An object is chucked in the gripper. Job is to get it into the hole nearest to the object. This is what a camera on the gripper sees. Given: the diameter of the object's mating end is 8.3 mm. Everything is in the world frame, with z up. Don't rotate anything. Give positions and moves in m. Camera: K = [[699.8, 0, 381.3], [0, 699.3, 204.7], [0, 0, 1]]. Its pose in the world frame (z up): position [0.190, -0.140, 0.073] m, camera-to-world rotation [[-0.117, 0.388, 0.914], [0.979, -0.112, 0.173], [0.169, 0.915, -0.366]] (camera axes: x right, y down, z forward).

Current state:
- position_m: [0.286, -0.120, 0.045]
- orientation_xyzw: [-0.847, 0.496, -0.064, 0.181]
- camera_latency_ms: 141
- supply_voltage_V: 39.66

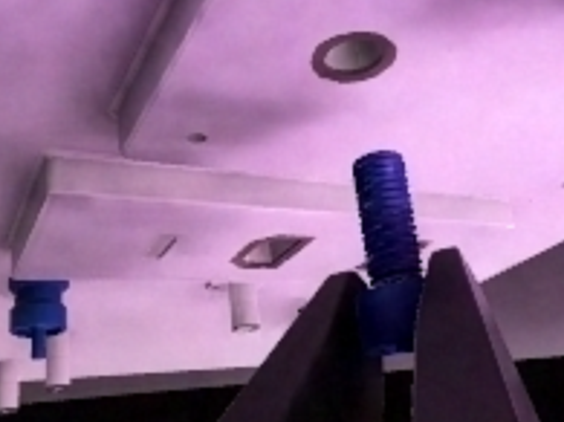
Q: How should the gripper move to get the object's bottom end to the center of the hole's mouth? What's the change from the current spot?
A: [-0.009, -0.002, -0.013]
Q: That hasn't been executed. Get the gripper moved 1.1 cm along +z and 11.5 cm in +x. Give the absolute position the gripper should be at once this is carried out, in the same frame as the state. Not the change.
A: [0.401, -0.120, 0.056]
